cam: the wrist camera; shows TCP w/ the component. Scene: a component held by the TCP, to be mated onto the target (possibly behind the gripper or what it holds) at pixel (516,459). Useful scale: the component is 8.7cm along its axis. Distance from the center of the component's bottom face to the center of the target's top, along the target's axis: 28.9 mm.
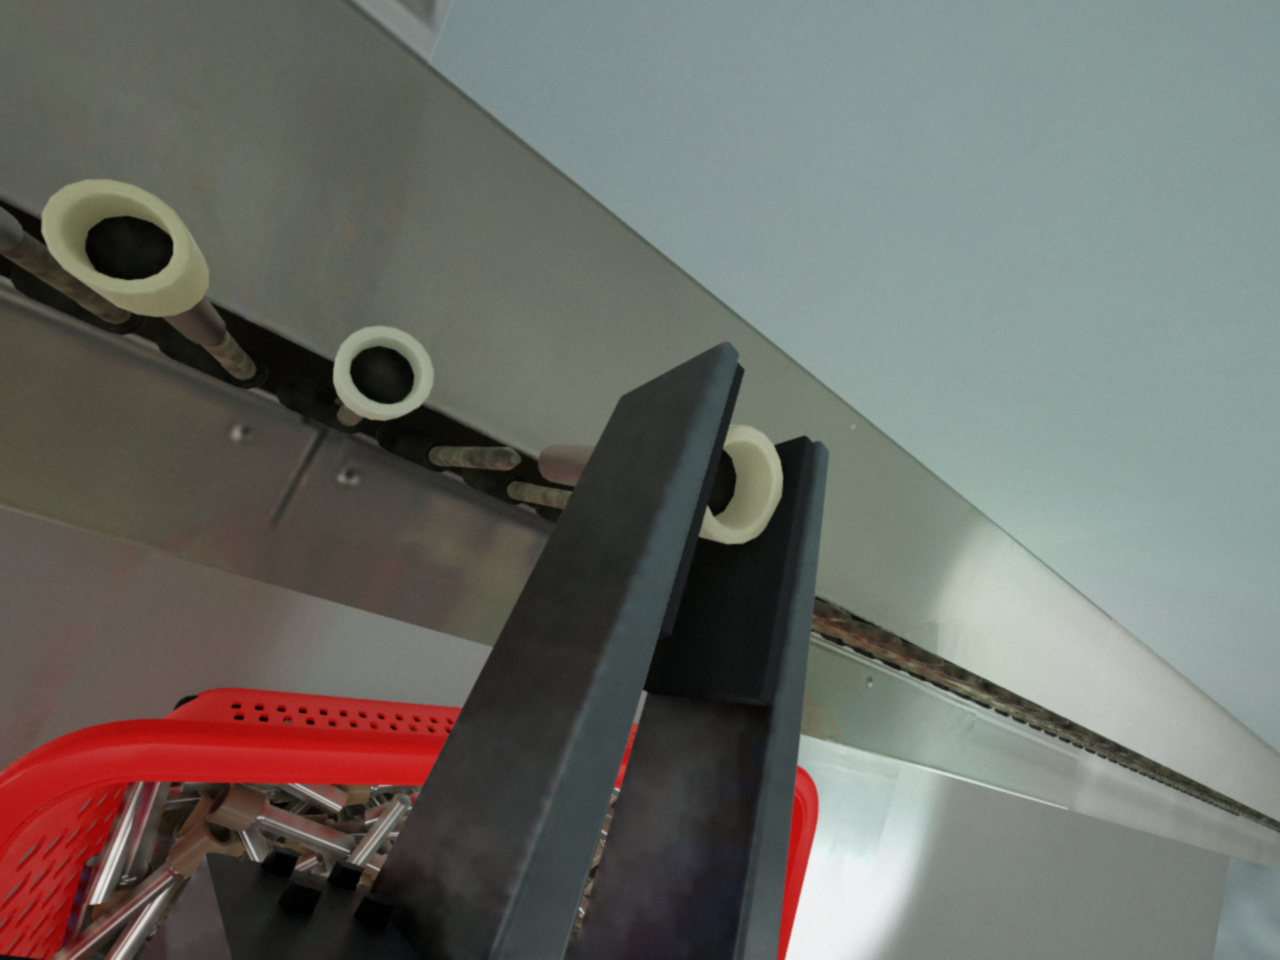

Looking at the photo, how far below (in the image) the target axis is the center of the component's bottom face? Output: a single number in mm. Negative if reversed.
0.8
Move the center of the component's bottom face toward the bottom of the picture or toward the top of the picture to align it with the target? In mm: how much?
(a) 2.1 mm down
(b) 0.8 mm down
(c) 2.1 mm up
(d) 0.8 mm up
d
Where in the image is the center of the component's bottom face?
[556, 463]
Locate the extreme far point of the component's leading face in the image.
[573, 464]
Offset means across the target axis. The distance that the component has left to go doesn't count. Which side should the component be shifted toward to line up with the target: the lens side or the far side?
the lens side
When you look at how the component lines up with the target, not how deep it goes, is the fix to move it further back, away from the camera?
No
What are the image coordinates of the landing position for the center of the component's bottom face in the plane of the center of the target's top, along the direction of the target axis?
[525, 461]
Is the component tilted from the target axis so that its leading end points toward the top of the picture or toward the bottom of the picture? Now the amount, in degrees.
up, 1°
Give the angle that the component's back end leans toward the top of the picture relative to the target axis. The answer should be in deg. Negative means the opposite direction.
-1
